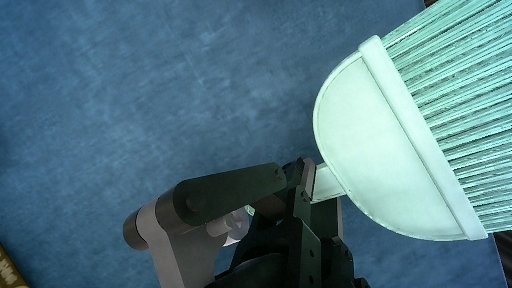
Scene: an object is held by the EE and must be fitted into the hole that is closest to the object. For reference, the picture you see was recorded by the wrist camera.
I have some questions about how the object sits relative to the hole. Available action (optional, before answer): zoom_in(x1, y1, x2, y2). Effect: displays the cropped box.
zoom_in(190, 170, 290, 270)
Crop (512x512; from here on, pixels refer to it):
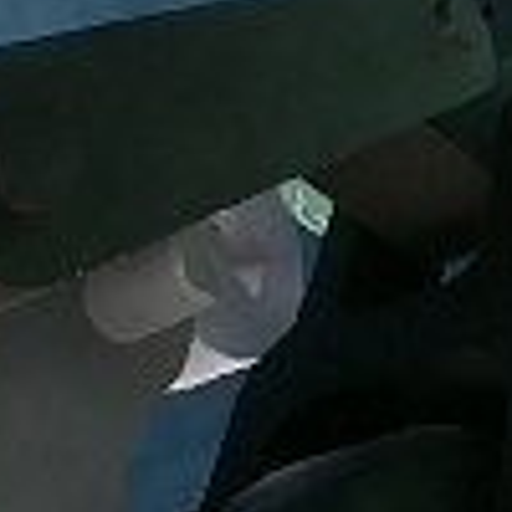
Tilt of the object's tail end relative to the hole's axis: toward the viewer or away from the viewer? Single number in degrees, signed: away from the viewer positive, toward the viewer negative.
-9.7
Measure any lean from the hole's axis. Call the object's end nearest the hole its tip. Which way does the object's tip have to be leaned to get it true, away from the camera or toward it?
Toward
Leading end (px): [297, 195]
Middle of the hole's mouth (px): [224, 227]
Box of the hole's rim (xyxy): [175, 158, 271, 297]
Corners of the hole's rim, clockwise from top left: [194, 158], [271, 259], [255, 297], [175, 193]
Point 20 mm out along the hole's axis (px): [324, 185]
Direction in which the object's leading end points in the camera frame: [-0.73, 0.40, 0.55]
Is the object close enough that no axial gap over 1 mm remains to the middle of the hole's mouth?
No
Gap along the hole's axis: 15 mm
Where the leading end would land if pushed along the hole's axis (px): [223, 226]
